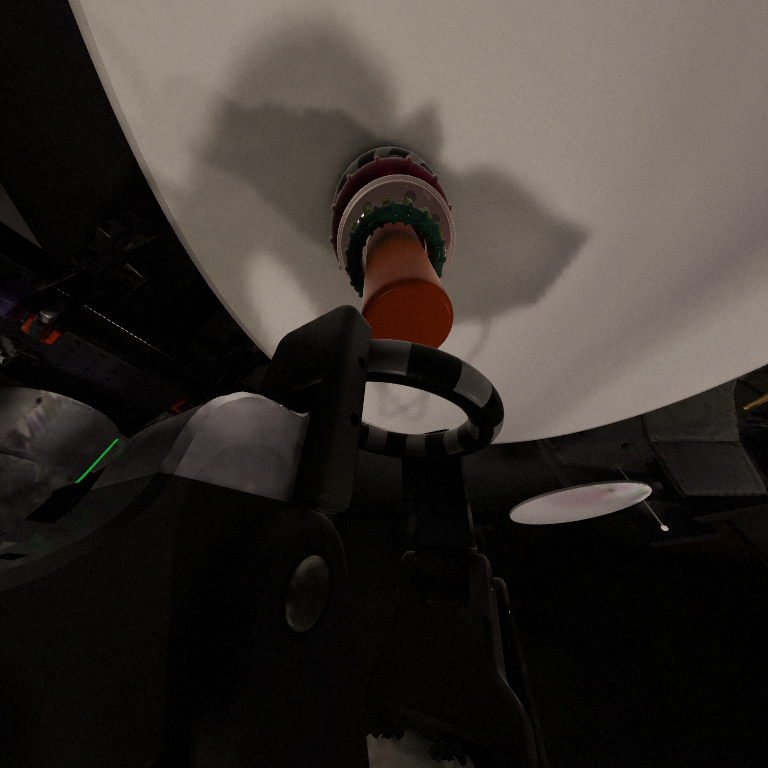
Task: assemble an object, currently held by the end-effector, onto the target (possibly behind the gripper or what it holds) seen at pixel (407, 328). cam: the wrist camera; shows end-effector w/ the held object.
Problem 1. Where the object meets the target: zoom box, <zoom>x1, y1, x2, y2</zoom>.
<zoom>240, 200, 580, 540</zoom>
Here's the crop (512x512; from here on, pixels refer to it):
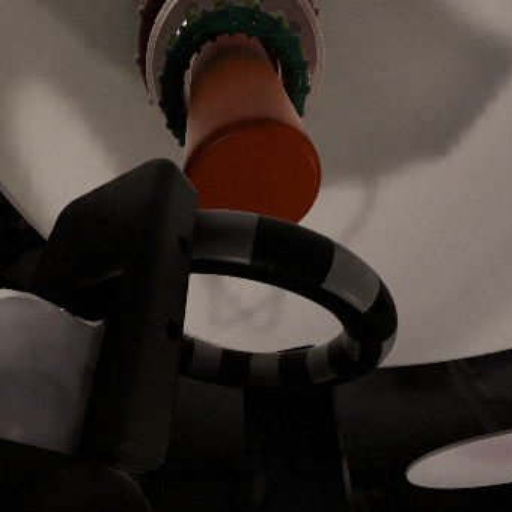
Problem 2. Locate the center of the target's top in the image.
(252,193)
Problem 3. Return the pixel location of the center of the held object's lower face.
(235,303)
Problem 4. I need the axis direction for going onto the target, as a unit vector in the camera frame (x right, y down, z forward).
[-0.03, -0.72, 0.70]
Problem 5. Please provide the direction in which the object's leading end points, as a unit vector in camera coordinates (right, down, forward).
[0.18, -0.82, 0.55]
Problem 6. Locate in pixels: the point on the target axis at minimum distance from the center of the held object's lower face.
(272,299)
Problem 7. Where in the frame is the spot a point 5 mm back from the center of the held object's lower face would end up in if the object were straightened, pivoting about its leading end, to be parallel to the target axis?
(237,322)
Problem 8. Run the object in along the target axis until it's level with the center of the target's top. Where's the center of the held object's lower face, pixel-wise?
(225,196)
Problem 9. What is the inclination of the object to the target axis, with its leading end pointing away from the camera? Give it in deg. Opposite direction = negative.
-8
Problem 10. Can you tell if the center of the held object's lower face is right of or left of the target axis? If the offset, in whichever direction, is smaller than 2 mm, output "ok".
Left
